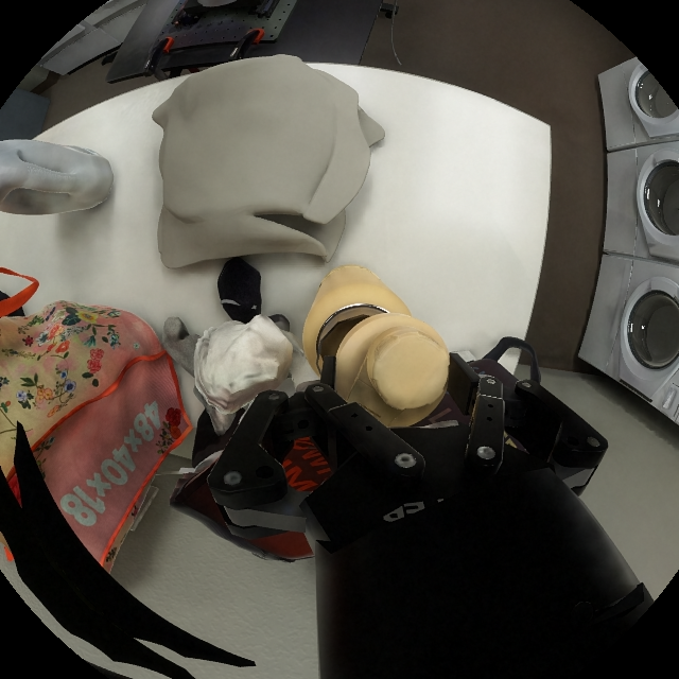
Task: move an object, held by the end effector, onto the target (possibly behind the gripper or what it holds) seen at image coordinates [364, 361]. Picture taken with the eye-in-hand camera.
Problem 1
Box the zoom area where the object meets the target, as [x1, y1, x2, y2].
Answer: [270, 250, 510, 490]
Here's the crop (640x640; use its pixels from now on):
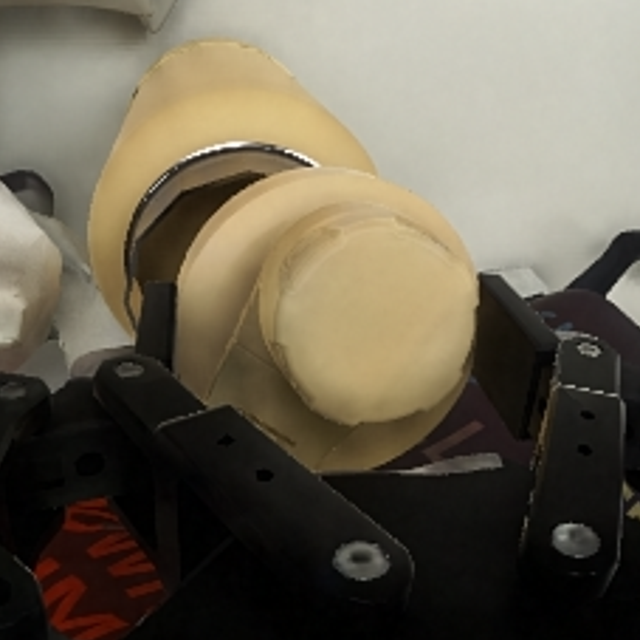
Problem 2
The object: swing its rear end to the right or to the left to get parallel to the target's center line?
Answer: left
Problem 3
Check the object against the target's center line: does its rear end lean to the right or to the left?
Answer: right
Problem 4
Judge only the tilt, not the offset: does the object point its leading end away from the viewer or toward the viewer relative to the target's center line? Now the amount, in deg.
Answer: 8 degrees away
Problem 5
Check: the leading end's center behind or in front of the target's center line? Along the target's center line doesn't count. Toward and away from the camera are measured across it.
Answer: behind
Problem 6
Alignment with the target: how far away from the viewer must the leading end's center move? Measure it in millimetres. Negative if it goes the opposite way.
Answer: -5.8
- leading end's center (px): [317, 311]
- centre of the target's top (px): [252, 296]
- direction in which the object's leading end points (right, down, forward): [-0.02, -0.18, 0.98]
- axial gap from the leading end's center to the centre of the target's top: 6.4 mm
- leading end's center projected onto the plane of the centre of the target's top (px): [313, 300]
